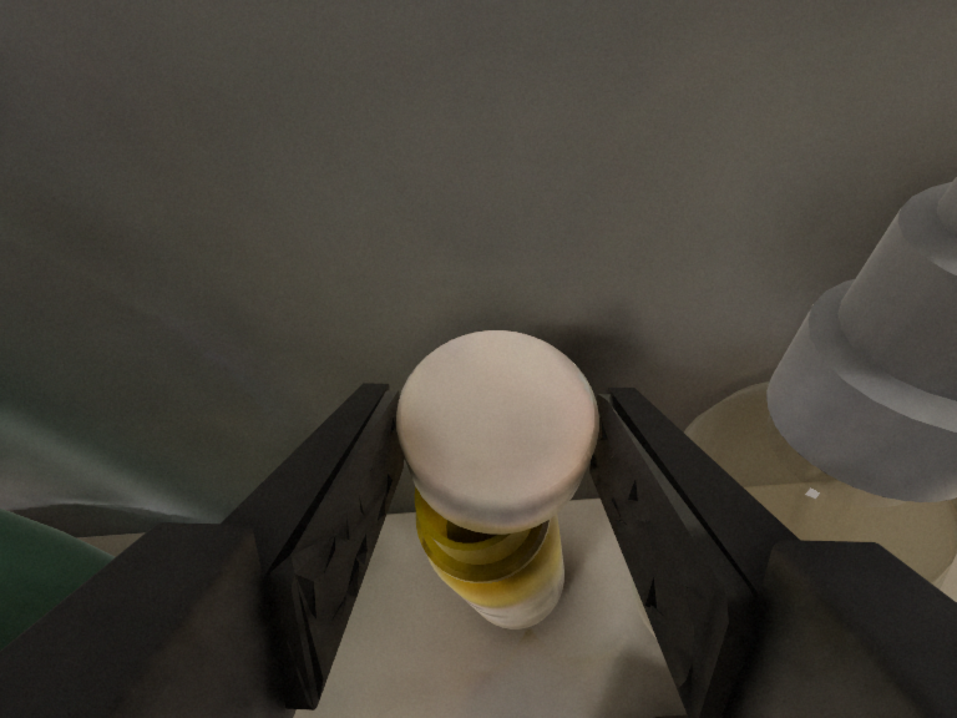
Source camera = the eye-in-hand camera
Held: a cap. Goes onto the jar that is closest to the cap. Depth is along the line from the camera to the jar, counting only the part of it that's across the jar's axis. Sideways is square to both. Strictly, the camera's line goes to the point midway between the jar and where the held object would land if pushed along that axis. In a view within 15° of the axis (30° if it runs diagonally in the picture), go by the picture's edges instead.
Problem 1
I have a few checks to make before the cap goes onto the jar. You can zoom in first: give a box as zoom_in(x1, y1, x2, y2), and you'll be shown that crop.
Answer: zoom_in(280, 340, 650, 710)
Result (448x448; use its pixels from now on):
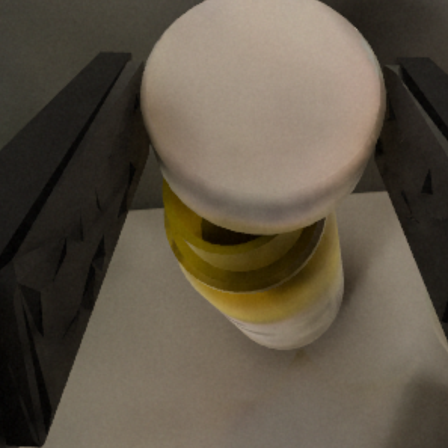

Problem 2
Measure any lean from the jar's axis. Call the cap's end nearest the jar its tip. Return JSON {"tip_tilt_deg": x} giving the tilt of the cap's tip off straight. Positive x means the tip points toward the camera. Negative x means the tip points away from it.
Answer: {"tip_tilt_deg": -8}

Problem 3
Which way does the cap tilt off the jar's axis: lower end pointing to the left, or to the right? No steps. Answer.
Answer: left

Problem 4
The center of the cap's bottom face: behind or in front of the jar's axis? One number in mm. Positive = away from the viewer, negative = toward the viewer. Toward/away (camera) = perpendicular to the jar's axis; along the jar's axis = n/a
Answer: -3

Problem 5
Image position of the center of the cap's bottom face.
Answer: (260, 123)

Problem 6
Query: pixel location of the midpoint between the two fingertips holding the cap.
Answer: (261, 109)

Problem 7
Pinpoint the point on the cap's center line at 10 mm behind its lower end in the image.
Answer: (261, 91)

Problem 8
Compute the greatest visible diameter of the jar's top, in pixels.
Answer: 148 px

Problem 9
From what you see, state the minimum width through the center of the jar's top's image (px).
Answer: 135 px

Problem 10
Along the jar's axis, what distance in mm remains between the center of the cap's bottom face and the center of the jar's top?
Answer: 19 mm

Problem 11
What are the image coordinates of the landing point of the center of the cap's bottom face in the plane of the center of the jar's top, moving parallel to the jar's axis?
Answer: (277, 175)

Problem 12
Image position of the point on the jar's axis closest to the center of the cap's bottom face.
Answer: (206, 126)

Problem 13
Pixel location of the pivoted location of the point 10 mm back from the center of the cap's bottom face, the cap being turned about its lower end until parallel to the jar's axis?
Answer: (248, 87)
